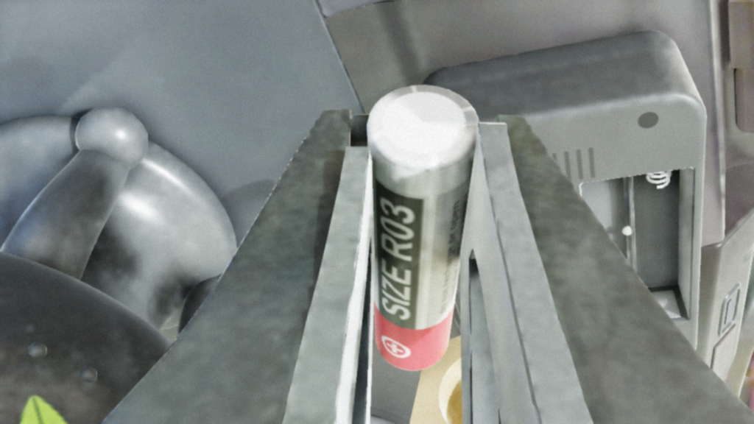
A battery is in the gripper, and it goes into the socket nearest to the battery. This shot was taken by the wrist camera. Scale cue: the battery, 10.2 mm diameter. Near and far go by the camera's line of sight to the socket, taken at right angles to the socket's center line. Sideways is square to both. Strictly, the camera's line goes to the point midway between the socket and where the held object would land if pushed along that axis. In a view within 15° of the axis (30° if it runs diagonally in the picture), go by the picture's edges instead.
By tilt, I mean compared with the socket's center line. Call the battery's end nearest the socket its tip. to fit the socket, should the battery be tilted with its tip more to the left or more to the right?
right
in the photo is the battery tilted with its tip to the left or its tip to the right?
left
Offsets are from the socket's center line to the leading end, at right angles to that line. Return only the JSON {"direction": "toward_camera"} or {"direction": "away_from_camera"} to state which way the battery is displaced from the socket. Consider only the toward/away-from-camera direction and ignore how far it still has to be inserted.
{"direction": "away_from_camera"}
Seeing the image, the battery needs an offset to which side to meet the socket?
The right
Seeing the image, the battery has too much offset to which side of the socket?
The left
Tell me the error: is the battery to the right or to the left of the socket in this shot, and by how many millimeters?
To the left, 5.9 millimeters
